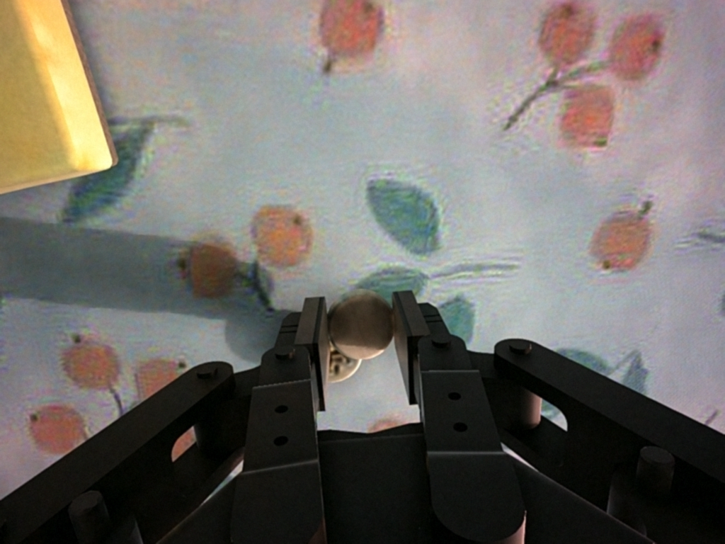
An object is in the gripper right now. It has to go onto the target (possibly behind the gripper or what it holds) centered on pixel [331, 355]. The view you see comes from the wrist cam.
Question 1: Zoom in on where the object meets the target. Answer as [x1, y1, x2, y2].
[210, 180, 440, 410]
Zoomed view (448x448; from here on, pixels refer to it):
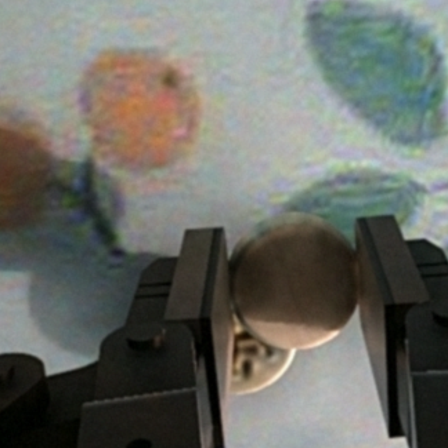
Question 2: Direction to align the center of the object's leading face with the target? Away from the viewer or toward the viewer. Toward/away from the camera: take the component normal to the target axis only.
Away
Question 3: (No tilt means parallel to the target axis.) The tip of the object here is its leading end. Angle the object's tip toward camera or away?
toward
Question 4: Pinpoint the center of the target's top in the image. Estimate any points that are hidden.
[236, 341]
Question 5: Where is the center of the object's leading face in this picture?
[293, 272]
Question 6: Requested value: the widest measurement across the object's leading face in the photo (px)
127 px
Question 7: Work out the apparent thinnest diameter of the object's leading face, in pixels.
121 px
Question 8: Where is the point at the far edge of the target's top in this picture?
[245, 396]
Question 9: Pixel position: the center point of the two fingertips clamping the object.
[294, 287]
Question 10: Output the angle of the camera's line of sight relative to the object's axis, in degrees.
16.1°
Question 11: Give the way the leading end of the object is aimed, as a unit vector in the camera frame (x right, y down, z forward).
[-0.02, -0.17, 0.98]
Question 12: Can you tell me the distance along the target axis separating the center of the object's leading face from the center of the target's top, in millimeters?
2.7 mm
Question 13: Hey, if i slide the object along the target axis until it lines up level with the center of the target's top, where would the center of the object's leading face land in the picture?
[291, 267]
